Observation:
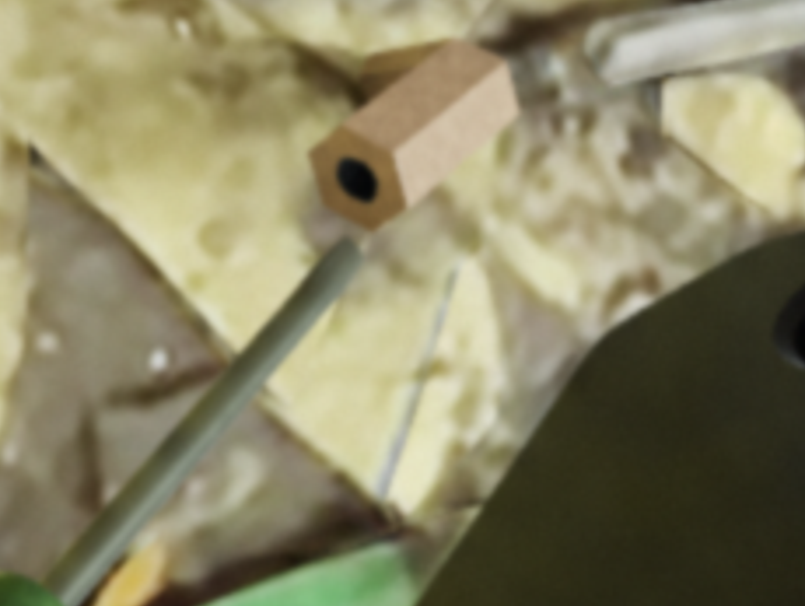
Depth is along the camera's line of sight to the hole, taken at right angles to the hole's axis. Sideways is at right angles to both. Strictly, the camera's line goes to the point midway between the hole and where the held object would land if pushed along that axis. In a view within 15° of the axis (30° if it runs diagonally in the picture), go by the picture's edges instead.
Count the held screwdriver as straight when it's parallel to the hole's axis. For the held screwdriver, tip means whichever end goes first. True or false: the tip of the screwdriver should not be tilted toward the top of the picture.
True
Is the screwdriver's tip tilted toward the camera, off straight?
No.
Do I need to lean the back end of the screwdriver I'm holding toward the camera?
No.
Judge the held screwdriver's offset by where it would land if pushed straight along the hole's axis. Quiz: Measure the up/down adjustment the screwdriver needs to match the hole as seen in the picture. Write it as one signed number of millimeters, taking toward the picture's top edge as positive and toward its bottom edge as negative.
+6.9 mm
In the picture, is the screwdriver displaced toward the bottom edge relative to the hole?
Yes
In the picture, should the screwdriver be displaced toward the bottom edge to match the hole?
No
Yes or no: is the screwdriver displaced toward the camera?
Yes
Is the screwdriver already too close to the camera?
Yes
